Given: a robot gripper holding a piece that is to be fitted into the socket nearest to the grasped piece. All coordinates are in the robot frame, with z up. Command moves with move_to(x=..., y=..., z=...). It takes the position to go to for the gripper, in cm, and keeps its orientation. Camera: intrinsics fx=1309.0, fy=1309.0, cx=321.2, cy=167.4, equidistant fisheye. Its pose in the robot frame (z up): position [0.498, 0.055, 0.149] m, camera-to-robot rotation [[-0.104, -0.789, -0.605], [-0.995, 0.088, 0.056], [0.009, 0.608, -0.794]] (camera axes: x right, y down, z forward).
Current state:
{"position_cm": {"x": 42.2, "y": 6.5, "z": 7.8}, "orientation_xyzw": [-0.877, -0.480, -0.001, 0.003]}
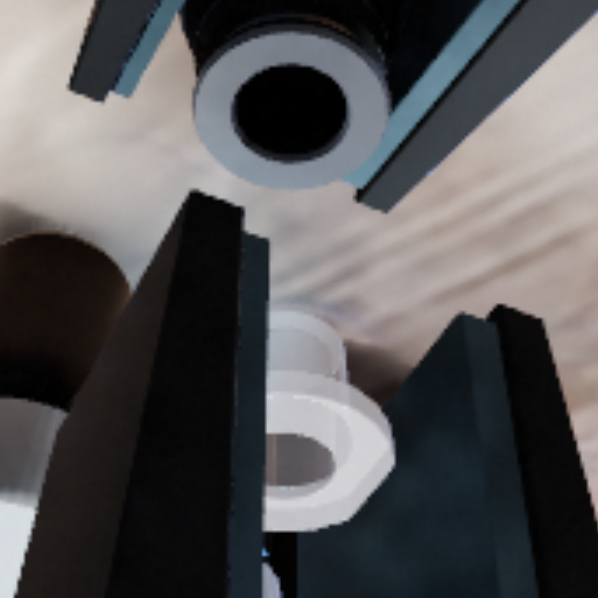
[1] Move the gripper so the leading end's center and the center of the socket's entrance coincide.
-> move_to(x=42.8, y=6.4, z=5.2)

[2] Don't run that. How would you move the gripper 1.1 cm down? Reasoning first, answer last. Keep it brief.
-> Now at {"x": 42.2, "y": 6.5, "z": 7.8}
Move by {"x": 0.0, "y": 0.0, "z": -1.1}
x: 42.2 + 0.0 = 42.2
y: 6.5 + 0.0 = 6.5
z: 7.8 - 1.1 = 6.7
Answer: move_to(x=42.2, y=6.5, z=6.7)
